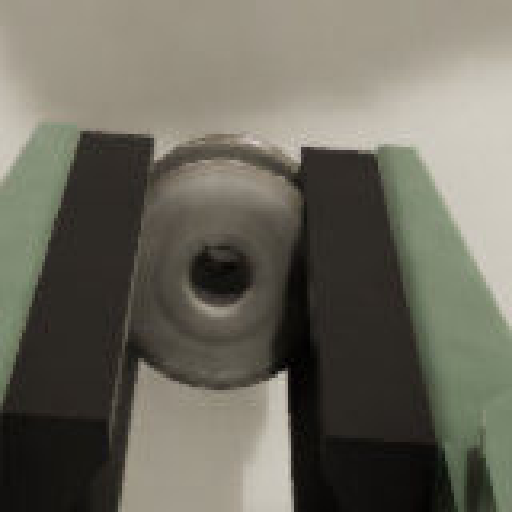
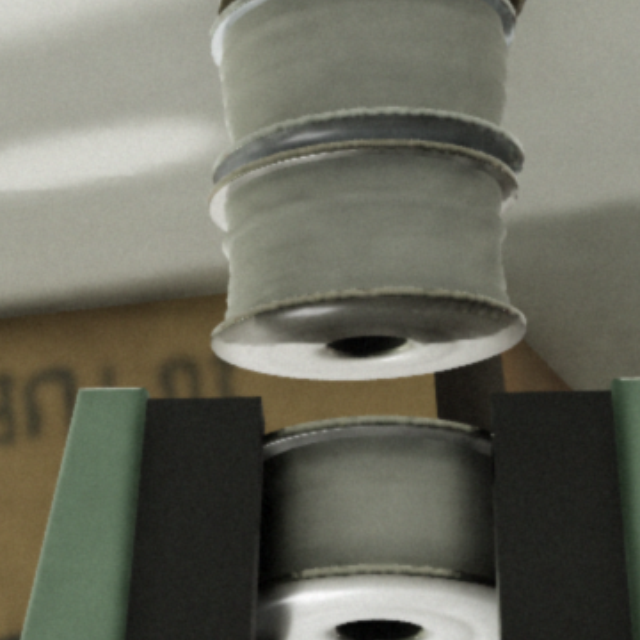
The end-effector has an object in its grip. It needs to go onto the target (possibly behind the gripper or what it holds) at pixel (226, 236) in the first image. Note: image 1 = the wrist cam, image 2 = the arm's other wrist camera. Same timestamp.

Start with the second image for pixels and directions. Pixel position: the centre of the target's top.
[367, 350]
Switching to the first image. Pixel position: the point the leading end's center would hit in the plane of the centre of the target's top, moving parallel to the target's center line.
[222, 241]
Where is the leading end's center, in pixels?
[220, 245]
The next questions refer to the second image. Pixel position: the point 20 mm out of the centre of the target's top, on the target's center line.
[379, 634]
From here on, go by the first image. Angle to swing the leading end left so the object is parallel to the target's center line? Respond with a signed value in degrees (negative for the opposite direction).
-1
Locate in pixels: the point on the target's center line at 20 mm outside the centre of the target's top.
[222, 245]
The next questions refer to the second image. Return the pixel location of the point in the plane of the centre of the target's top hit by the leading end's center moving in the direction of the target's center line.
[373, 348]
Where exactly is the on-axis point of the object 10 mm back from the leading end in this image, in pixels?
[379, 609]
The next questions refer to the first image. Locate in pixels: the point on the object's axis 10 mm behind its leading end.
[219, 272]
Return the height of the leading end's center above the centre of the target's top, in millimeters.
9
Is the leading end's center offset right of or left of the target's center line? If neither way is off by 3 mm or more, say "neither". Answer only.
neither
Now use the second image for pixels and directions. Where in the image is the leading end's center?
[379, 471]
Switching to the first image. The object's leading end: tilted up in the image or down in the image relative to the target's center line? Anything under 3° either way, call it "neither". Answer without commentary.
Up
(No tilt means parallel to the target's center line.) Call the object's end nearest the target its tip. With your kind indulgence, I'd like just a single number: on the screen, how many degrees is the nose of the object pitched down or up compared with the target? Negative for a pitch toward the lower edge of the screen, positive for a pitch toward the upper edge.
+12°
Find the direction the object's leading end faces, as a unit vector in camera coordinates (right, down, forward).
[0.01, -0.02, 1.00]
